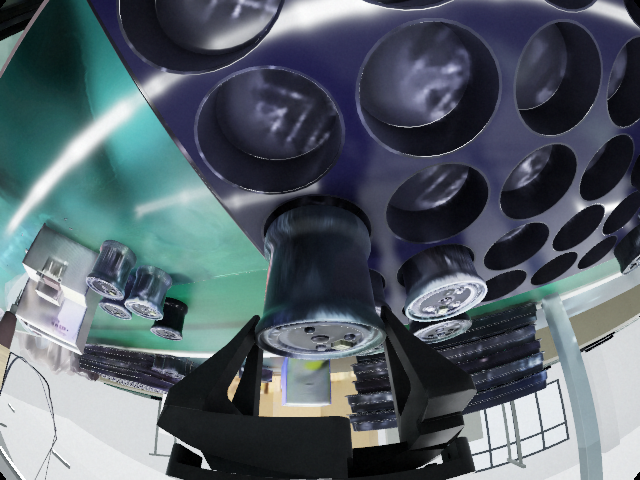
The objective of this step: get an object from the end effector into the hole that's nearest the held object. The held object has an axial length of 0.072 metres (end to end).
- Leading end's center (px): (317,241)
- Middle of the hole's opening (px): (317,235)
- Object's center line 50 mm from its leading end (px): (319,308)
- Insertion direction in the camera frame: [-0.02, -0.77, 0.63]
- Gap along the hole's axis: 2.4 mm
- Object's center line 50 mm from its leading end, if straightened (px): (318,308)
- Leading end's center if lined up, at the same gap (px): (317,238)
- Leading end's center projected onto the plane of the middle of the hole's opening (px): (317,238)
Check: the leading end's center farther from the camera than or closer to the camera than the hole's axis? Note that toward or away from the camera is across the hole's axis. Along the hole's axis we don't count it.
Farther
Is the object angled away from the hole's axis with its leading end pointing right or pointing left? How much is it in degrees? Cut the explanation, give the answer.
Left, 0.6 deg
